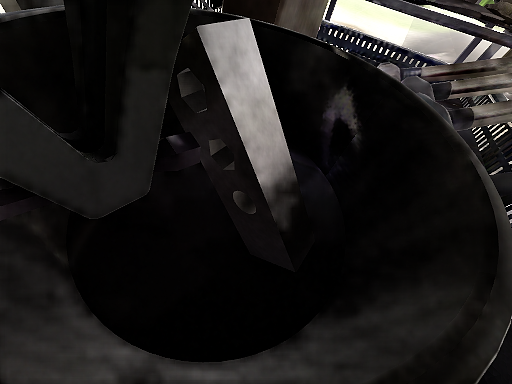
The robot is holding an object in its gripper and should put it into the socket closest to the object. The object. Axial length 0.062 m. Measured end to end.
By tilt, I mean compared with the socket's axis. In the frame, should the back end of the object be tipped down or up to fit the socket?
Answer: down

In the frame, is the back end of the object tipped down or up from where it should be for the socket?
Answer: up

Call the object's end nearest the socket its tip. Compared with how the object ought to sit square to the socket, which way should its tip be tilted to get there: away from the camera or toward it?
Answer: Toward it

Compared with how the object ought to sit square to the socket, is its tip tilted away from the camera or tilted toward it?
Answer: Away from the camera

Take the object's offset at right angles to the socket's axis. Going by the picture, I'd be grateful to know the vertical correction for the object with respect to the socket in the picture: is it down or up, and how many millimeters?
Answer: Down, 8.0 mm
